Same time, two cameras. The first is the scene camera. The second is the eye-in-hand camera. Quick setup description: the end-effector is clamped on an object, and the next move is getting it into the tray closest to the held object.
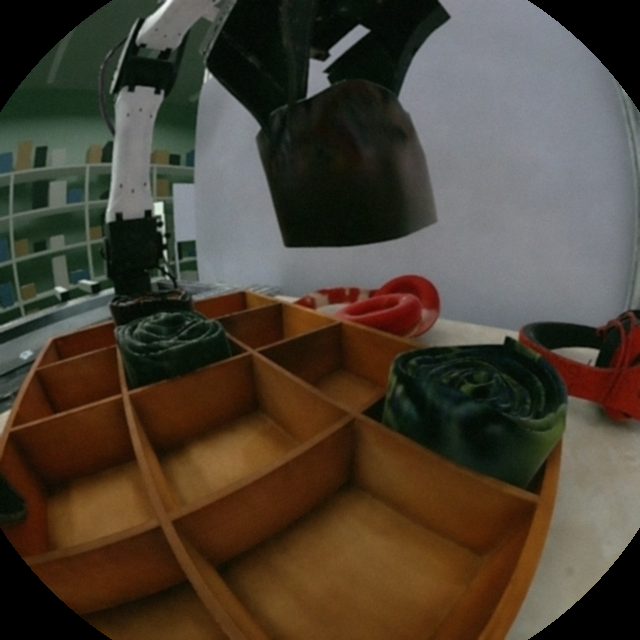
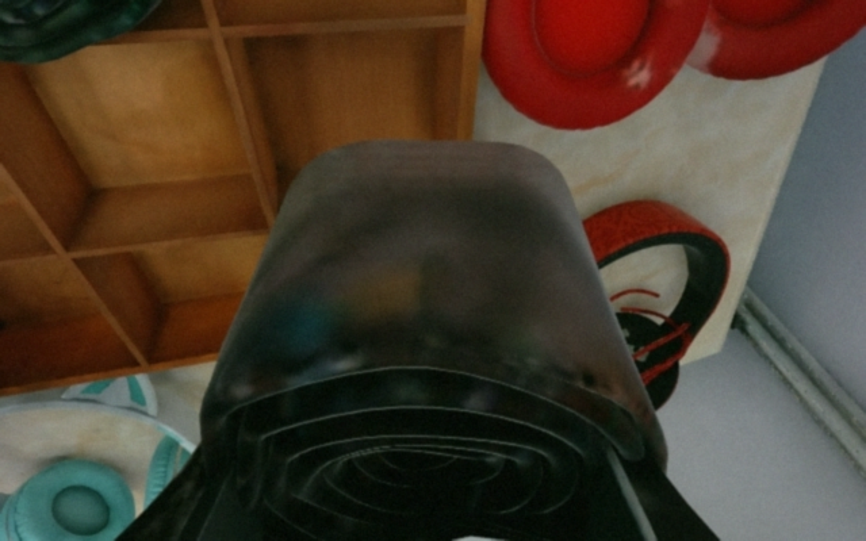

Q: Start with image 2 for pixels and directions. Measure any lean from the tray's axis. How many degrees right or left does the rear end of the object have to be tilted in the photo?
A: 12° right.
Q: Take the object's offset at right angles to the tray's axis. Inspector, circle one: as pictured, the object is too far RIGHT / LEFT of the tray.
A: Right
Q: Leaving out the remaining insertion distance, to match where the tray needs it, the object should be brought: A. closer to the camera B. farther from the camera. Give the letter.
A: A
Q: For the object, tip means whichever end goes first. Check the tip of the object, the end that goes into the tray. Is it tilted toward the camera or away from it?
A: Away from it
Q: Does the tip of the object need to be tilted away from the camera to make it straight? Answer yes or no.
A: no
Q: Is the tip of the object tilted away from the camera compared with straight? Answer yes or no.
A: yes
